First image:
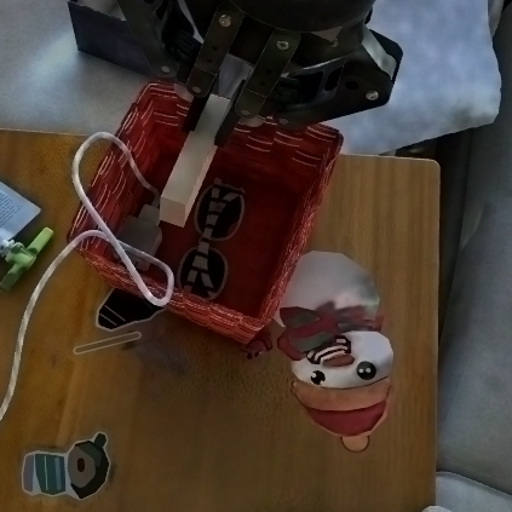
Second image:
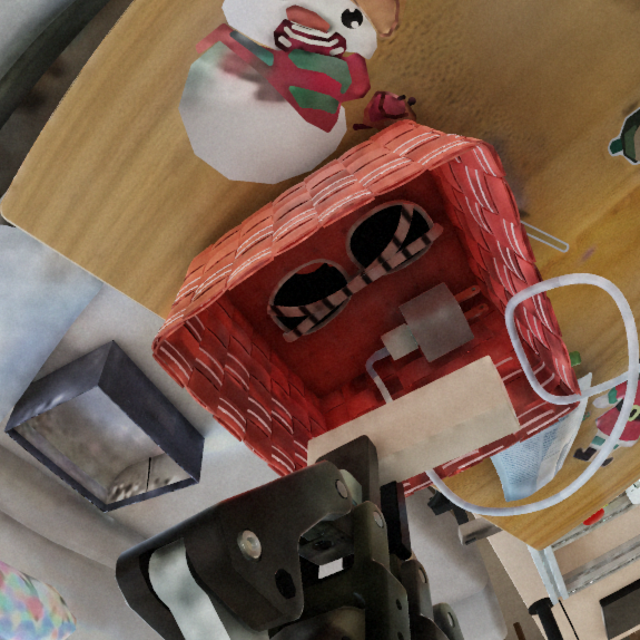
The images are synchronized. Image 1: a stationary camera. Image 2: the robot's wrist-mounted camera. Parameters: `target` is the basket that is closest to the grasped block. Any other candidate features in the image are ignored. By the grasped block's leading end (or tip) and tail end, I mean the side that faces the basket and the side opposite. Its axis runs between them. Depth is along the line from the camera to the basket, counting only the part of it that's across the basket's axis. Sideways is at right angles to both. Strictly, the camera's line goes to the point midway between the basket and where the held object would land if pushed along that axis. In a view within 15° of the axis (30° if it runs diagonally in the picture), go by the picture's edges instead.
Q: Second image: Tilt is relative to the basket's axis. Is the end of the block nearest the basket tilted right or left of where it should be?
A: right
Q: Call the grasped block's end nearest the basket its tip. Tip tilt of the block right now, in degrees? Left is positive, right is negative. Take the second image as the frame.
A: -8°
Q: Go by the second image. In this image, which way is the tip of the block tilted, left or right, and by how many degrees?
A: Right, 8 degrees
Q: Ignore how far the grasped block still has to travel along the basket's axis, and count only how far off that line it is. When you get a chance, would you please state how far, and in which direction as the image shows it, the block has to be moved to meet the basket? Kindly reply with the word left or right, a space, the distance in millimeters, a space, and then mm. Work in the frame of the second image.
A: right 2.7 mm
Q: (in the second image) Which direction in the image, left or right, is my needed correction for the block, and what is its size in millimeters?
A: Right, 2.7 mm
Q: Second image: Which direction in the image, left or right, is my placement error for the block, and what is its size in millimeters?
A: Left, 2.7 mm
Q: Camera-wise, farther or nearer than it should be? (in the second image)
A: Farther
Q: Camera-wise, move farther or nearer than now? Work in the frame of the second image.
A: Nearer
